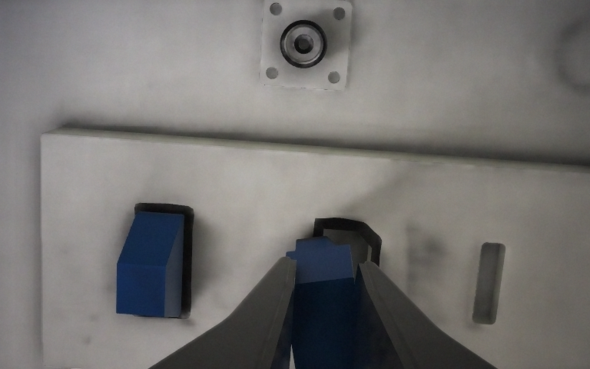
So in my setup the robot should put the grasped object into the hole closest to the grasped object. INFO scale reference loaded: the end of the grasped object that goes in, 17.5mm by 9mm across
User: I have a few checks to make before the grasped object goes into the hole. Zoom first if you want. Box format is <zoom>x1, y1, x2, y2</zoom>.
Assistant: <zoom>210, 159, 420, 369</zoom>
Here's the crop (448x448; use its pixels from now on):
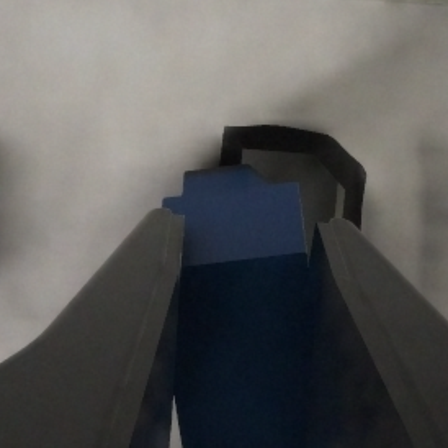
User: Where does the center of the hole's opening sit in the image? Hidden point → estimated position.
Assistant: (287, 247)
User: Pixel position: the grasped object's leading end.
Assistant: (245, 253)
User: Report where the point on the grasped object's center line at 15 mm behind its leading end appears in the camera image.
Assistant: (246, 326)
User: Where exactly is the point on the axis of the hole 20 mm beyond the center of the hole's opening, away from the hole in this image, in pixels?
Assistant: (296, 329)
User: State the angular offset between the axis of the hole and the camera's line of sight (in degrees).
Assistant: 19°
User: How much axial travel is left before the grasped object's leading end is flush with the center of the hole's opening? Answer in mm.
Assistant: 1.9 mm
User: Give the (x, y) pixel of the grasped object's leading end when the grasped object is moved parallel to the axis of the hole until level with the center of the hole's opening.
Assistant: (244, 246)
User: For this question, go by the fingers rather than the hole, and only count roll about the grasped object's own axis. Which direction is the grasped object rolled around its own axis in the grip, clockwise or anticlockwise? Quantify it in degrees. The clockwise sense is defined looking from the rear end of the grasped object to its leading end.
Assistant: Anticlockwise, 11°
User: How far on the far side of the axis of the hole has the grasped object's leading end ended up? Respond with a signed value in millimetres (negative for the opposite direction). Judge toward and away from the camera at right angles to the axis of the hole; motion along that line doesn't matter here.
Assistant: -0.3
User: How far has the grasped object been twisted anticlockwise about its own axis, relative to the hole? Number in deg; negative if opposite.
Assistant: 12
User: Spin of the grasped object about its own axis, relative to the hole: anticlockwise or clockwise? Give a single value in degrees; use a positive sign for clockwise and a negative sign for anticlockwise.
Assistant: -12
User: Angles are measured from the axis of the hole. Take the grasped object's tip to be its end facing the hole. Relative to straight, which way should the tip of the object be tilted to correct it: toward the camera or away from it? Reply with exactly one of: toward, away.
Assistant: away
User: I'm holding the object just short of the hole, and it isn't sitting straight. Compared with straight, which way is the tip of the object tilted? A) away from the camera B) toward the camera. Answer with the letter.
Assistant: B
